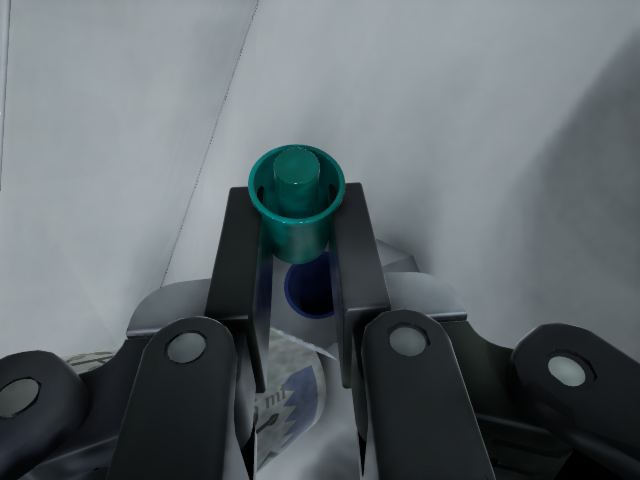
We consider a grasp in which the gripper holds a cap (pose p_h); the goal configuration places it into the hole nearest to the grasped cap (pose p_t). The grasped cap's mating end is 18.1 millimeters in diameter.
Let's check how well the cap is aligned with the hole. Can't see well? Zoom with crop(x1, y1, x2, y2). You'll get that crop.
crop(180, 140, 430, 390)
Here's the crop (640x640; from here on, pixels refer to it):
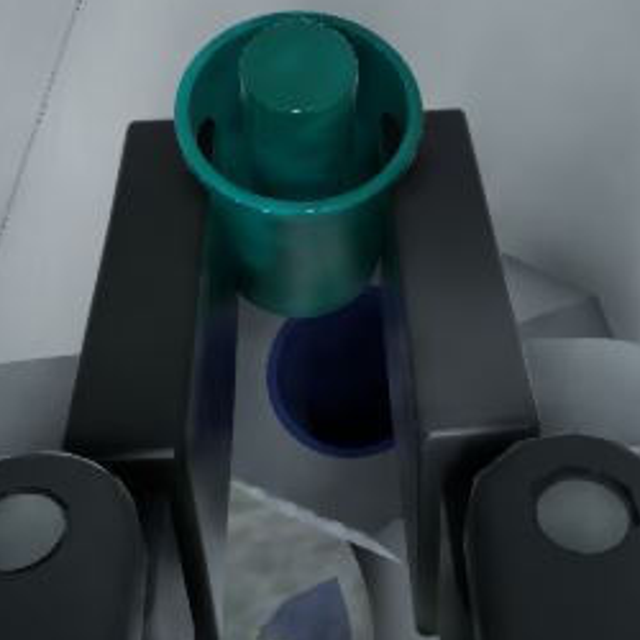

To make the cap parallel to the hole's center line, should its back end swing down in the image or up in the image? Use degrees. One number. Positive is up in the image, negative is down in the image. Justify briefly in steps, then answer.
Leading end at x=300, y=247
20 mm back along its center line: x=299, y=126
If it were straight, that would be at x=241, y=151
The difference has a component of 24.0 px up in the image
At about 11.33 px/mm, that's 24.0 / 11.33 = 2.1 mm
Its back end leans asin(2.1 / 20) = 6° that way, so its leading end points down in the image
Answer: -6

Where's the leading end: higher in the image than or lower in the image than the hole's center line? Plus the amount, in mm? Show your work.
Leading end at x=300, y=247, hole at x=353, y=368
Gap along the axis ≈ 29.1 mm
Pushed straight in, it lands at x=356, y=338
Its miss has a component of 30.1 px up in the image
Scale that way ≈ 8.13 px/mm
Offset = 30.1 / 8.13 = 3.7 mm
Answer: Higher, 3.7 mm

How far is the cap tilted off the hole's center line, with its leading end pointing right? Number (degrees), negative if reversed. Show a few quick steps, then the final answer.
Leading end at x=300, y=247
20 mm back along its center line: x=299, y=126
If it were straight, that would be at x=241, y=151
The difference has a component of 55.0 px right
At about 12.41 px/mm, that's 55.0 / 12.41 = 4.4 mm
Its back end leans asin(4.4 / 20) = 13° that way, so its leading end points left
Answer: -13
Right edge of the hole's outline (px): x=433, y=364
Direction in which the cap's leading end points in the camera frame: [-0.04, 0.47, 0.88]
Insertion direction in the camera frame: [0.18, 0.37, 0.91]
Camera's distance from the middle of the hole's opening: 13.1 cm
